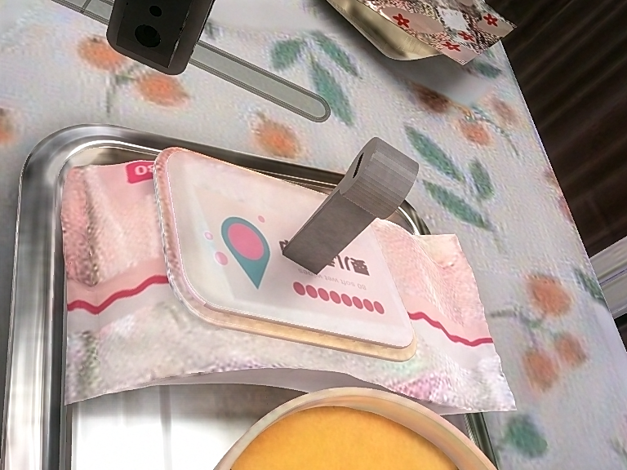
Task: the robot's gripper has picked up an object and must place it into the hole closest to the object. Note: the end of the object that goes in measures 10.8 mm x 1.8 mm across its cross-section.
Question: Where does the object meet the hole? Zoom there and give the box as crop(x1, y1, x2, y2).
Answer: crop(180, 0, 440, 260)
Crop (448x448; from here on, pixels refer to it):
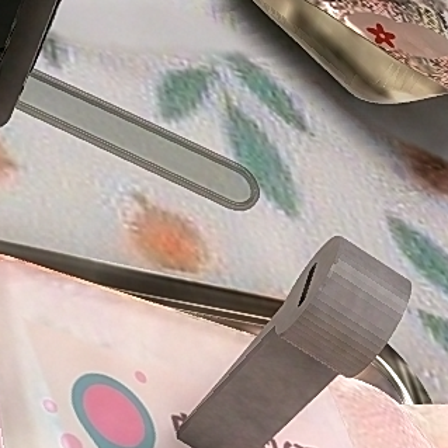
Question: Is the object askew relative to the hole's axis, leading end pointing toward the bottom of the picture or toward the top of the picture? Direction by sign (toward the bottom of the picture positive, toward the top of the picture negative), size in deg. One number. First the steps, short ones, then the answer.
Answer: Leading end at (258, 197)
30 mm back along its center line: (94, 123)
If it were straight, that would be at (106, 99)
The difference has a component of 27.0 px toward the bottom of the picture
At about 6.14 px/mm, that's 27.0 / 6.14 = 4.4 mm
Its tail end leans asin(4.4 / 30) = 8° that way, so its leading end points toward the top of the picture
Final answer: -8
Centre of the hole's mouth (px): (307, 284)
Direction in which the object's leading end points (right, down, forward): [0.90, 0.37, 0.21]
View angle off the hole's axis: 78 deg
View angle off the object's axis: 80 deg
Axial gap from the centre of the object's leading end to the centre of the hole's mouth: 15.8 mm
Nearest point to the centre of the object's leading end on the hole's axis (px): (231, 236)
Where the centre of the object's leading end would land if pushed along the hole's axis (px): (335, 247)
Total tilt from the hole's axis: 9 deg
